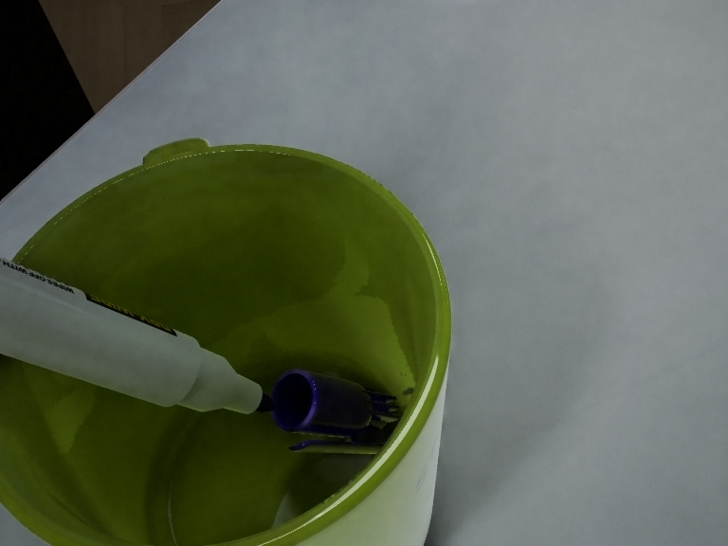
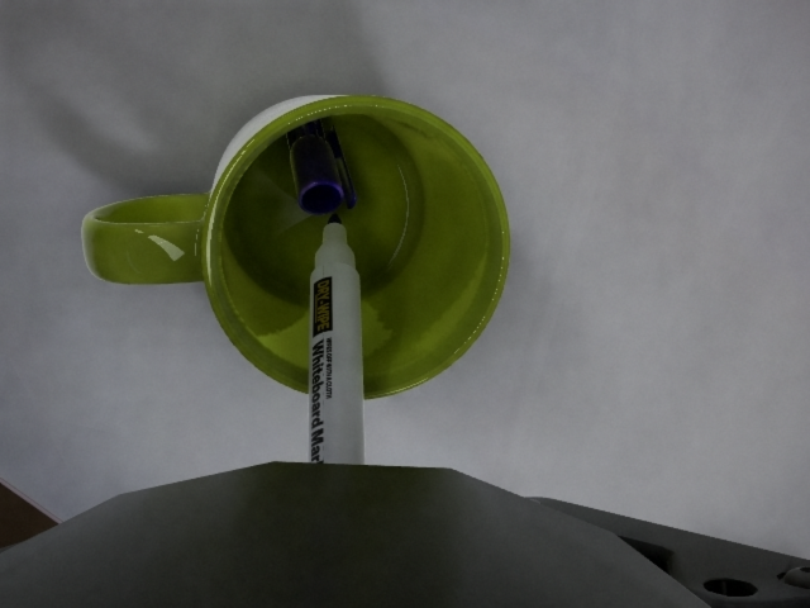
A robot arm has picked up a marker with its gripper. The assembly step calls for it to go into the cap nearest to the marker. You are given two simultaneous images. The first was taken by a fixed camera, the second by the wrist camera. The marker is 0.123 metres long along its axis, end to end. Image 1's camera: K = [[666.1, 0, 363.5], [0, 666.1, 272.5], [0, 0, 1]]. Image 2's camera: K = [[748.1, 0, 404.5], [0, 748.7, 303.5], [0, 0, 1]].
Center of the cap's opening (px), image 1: (292, 400)
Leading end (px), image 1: (274, 407)
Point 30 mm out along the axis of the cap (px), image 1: (197, 384)
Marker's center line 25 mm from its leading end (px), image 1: (190, 375)
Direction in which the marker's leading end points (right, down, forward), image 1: [0.61, 0.40, 0.68]
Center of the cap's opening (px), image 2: (321, 199)
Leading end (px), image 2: (334, 214)
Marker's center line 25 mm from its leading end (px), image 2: (335, 270)
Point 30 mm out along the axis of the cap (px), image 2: (336, 266)
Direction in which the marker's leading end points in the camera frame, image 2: [-0.07, -0.77, 0.64]
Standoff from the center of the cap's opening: 8 mm
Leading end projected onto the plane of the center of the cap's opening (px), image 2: (330, 197)
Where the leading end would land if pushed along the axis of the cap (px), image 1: (296, 410)
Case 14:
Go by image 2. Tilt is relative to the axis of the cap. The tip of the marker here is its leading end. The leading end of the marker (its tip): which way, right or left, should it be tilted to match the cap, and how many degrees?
Left, 9°
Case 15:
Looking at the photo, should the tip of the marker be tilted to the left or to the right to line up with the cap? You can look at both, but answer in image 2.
To the left.
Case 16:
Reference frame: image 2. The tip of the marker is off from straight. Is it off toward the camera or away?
away
